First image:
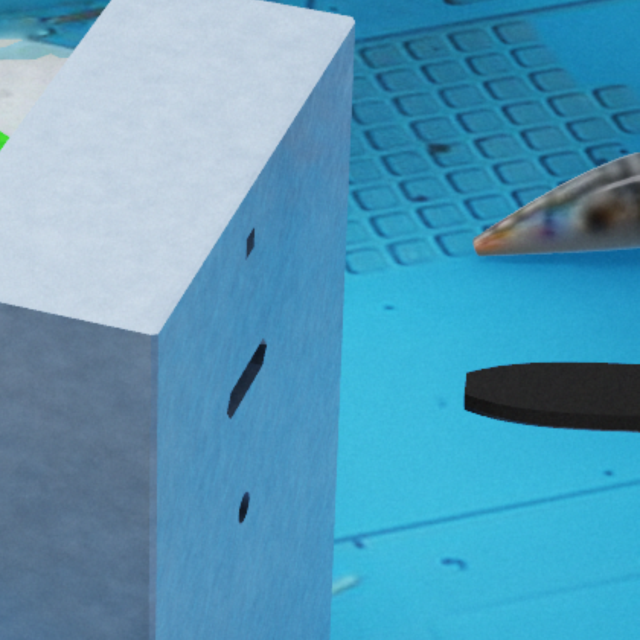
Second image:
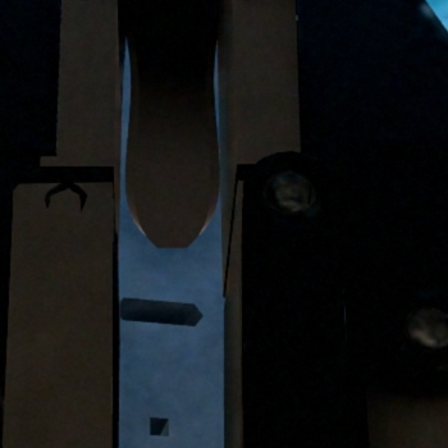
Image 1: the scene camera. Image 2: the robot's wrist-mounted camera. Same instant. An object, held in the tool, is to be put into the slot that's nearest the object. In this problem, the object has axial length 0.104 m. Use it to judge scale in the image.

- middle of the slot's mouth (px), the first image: (247, 378)
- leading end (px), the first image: (465, 391)
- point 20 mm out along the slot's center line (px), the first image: (420, 416)
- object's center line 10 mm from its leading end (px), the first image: (557, 394)
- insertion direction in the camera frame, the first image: [-0.92, -0.20, 0.35]
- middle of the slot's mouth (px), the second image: (158, 311)
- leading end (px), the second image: (172, 240)
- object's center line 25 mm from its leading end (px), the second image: (172, 145)
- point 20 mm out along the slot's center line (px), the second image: (188, 243)
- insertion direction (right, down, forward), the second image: [-0.25, 0.63, 0.74]
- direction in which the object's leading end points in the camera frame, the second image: [-0.04, 0.60, 0.80]
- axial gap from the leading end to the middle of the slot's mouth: 24.0 mm
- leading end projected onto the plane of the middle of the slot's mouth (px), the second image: (137, 323)
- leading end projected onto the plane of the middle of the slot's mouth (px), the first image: (256, 346)
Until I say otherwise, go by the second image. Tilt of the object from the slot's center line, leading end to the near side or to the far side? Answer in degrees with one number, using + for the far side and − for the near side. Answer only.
7
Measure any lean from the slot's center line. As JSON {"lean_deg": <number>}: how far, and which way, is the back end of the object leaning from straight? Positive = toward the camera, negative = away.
{"lean_deg": 7}
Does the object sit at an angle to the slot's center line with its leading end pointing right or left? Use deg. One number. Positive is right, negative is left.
10
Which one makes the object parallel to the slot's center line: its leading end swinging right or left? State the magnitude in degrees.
10° left
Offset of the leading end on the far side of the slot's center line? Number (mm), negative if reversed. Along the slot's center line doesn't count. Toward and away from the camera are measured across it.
-3.3
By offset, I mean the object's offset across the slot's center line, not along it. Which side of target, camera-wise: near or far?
Near.
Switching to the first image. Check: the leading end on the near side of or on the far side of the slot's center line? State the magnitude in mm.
1.2 mm to the far side
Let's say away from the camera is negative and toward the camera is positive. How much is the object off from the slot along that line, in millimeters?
-1.2 mm
